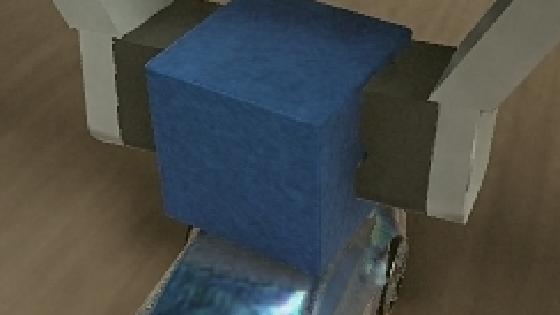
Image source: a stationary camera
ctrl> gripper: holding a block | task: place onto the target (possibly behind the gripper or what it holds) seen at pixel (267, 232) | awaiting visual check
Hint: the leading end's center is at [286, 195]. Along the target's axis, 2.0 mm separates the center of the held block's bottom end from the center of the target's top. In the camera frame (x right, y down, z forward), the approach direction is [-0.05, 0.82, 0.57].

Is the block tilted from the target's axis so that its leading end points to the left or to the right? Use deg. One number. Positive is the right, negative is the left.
2
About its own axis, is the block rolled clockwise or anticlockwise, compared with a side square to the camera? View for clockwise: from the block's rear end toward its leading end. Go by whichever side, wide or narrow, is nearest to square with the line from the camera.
Clockwise
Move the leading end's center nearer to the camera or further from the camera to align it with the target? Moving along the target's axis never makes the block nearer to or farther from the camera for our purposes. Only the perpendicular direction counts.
Nearer
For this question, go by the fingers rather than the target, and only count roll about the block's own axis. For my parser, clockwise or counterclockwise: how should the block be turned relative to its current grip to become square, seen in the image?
counterclockwise
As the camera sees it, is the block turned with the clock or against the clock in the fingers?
with
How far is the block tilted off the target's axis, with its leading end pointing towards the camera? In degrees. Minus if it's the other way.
-5
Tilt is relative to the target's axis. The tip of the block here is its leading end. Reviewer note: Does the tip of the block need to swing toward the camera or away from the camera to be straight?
The tip needs to swing 5° toward the camera.
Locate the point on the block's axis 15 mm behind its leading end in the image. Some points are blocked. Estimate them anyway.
[284, 109]
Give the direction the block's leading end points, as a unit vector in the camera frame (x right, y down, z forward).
[-0.02, 0.76, 0.65]
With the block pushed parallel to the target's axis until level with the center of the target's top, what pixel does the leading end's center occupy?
[286, 206]
